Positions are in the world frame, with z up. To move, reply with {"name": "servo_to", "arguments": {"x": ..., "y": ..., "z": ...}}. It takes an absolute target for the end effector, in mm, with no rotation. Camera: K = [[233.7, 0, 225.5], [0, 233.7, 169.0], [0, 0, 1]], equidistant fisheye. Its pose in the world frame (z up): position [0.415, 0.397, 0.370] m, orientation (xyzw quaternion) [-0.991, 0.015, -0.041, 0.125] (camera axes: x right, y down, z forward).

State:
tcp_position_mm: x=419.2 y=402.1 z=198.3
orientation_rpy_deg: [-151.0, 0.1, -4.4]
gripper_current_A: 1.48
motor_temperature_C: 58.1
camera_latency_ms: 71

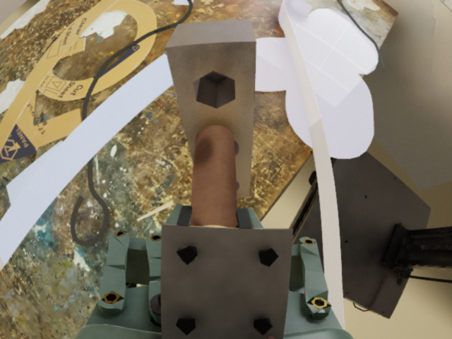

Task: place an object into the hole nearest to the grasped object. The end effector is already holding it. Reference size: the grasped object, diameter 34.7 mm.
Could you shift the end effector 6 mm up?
{"name": "servo_to", "arguments": {"x": 419.2, "y": 402.1, "z": 204.3}}
